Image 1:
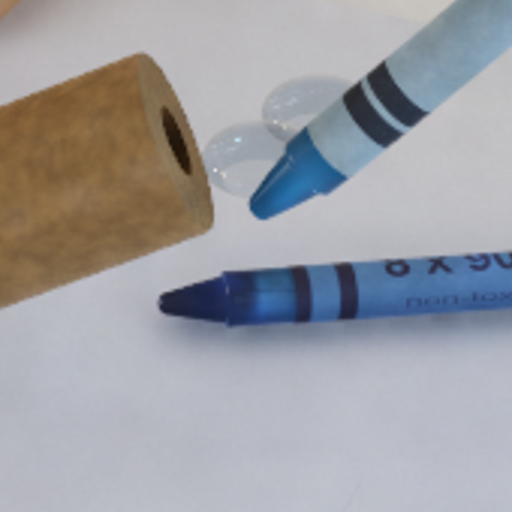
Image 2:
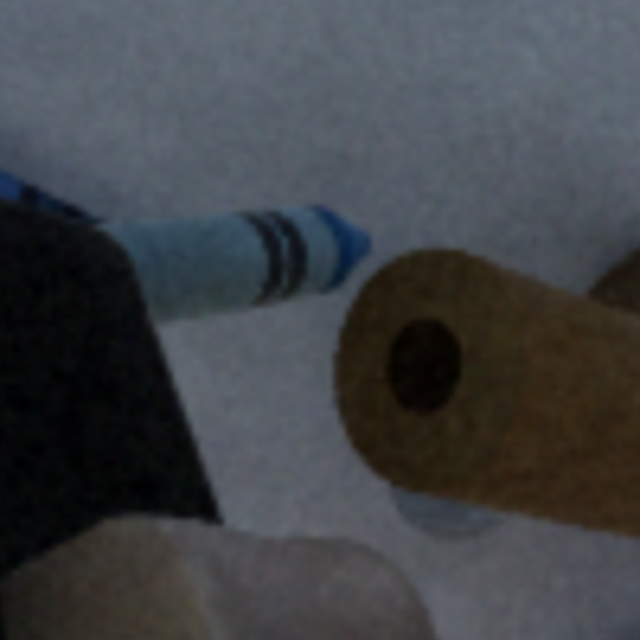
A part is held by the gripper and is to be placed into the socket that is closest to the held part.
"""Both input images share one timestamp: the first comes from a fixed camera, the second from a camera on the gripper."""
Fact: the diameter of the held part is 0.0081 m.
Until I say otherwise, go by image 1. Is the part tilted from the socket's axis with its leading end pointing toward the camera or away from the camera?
away
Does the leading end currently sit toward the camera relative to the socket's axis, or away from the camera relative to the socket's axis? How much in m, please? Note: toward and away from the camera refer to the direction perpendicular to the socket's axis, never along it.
0.0034 m away
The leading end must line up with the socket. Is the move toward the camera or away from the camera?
toward
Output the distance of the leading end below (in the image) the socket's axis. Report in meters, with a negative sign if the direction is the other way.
0.0111
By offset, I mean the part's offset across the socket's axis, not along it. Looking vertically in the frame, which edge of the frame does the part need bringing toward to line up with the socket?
The top edge
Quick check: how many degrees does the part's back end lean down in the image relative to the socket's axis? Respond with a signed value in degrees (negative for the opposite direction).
-18
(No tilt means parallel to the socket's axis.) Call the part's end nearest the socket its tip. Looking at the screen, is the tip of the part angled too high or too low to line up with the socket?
Too low
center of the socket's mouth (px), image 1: (176, 140)
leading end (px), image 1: (253, 213)
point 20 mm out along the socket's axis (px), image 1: (335, 80)
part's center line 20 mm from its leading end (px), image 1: (378, 109)
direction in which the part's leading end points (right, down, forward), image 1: [-0.69, 0.63, 0.36]
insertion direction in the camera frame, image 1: [-0.90, 0.36, 0.24]
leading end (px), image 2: (360, 243)
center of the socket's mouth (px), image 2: (423, 365)
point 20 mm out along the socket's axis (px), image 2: (282, 323)
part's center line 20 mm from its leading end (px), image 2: (255, 258)
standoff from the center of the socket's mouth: 0.0048 m
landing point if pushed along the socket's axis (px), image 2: (391, 254)
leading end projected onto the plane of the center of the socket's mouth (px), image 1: (215, 227)
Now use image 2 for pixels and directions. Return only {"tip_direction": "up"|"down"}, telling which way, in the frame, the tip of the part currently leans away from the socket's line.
{"tip_direction": "up"}
